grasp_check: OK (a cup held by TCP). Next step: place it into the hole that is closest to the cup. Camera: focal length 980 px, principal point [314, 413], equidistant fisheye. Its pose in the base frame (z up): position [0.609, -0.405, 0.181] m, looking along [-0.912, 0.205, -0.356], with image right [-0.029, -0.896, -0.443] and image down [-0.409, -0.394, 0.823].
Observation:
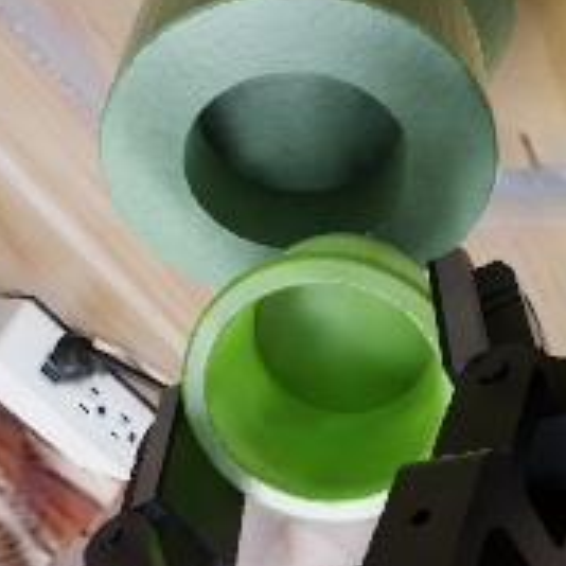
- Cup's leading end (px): [345, 325]
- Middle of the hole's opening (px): [296, 167]
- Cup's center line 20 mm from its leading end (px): [334, 364]
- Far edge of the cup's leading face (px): [335, 412]
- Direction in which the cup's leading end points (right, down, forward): [0.13, -0.44, 0.89]
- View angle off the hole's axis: 38°
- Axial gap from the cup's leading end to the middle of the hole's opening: 22.5 mm

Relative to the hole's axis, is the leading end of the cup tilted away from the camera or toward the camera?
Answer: Away

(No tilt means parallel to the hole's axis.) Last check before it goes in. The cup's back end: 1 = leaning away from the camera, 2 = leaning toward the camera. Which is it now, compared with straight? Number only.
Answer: 2

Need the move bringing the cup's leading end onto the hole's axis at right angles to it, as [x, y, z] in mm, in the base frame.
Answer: [23.1, 11.6, -0.7]

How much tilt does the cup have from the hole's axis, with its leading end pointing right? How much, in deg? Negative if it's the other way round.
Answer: 7

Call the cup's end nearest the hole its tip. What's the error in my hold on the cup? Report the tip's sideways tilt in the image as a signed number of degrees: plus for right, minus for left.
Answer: 7°

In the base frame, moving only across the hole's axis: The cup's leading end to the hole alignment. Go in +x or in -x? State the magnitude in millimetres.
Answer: +x, 23.1 mm

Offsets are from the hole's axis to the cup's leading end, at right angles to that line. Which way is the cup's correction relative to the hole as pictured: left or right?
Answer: Left

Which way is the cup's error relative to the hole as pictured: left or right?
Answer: Right

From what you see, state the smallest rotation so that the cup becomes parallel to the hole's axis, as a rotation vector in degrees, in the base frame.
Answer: [5, -23, -12]

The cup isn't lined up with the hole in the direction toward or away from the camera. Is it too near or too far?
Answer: Too far

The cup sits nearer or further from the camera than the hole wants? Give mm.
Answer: Further, 23.2 mm.

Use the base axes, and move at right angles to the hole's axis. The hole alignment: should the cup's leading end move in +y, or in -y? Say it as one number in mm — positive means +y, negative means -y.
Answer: 11.6
